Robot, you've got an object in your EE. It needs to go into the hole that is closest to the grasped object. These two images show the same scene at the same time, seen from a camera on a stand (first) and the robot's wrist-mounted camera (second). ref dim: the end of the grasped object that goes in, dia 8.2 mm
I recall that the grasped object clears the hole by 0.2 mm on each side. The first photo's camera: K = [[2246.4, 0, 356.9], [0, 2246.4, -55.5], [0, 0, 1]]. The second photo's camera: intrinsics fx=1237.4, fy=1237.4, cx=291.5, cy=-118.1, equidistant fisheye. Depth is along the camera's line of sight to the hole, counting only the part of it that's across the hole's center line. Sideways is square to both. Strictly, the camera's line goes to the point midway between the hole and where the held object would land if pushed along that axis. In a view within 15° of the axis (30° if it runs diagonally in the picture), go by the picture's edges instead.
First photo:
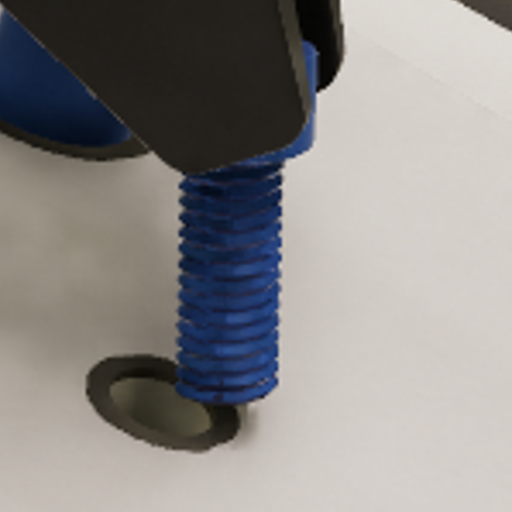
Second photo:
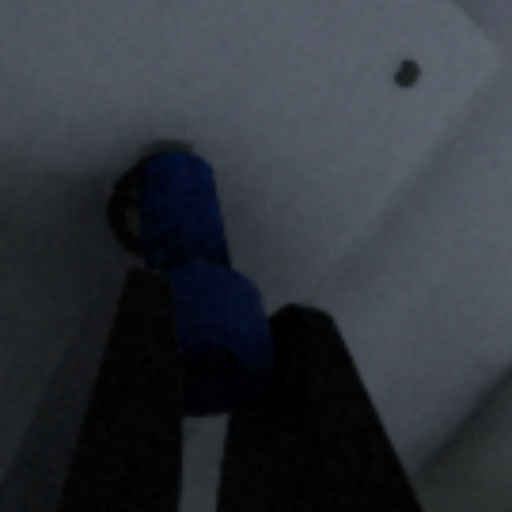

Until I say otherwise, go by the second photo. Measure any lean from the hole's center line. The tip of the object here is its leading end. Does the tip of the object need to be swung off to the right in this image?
No.
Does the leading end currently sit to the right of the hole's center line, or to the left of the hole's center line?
Right
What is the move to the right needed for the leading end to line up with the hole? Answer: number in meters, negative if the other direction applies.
-0.0030
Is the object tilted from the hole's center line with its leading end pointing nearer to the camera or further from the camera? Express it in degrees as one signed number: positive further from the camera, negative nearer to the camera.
-4
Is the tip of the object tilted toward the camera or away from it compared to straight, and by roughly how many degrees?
Toward the camera, 4°
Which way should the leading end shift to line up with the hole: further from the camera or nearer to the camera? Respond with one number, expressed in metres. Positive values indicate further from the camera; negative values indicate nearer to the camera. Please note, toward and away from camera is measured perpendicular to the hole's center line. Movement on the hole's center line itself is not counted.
0.0034
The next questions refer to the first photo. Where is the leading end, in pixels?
(226, 388)
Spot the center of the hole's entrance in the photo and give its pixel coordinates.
(162, 401)
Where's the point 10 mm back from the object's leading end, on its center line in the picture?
(229, 267)
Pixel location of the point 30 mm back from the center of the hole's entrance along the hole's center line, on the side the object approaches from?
(286, 77)
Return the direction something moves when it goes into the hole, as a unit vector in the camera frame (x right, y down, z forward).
[-0.34, 0.88, 0.32]
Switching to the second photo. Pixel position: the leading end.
(174, 178)
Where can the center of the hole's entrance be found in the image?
(163, 207)
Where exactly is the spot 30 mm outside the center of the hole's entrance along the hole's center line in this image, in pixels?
(277, 339)
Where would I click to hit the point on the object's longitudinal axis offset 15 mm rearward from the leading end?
(189, 274)
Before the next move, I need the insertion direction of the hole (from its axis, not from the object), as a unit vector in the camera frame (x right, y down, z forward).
[-0.42, -0.16, 0.89]
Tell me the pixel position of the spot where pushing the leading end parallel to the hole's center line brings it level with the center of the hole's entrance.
(166, 169)
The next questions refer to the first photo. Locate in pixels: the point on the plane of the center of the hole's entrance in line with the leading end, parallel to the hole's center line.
(216, 414)
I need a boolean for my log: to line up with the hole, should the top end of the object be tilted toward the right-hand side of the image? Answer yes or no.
yes
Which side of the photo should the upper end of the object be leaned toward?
The right.
